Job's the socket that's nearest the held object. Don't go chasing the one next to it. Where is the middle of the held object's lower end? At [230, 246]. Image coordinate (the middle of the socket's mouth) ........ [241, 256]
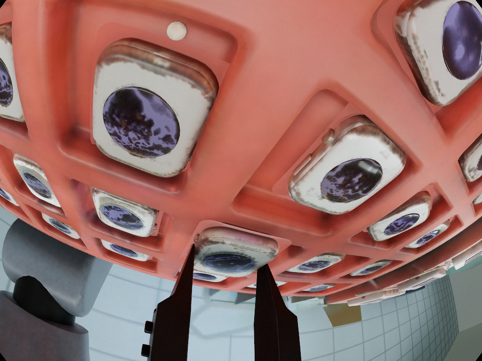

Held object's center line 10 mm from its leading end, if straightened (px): [228, 264]
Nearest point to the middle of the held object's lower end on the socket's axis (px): [241, 260]
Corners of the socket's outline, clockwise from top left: [211, 226], [309, 248], [259, 272], [186, 259]
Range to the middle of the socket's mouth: 12.9 cm
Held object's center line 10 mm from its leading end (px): [229, 264]
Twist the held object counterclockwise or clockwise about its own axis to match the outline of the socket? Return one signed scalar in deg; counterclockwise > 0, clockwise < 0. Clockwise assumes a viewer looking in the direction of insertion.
+0.3
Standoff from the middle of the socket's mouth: 2.4 mm
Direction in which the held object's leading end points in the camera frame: [0.02, -0.71, 0.71]
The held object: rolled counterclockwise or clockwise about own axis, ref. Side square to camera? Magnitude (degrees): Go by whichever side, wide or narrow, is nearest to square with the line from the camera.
Clockwise, 21.3°
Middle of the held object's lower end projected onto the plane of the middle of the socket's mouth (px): [230, 242]
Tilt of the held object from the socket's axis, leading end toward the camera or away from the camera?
Away
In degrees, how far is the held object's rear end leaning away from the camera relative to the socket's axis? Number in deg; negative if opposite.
-4.1
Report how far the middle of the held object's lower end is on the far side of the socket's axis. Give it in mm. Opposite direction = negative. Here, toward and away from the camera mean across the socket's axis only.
-21.0
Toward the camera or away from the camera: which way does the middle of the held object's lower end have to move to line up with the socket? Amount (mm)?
Away, 21.0 mm
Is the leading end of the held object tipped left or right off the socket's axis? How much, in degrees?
Left, 0.9°
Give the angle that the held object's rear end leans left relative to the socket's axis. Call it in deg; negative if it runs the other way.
-0.9
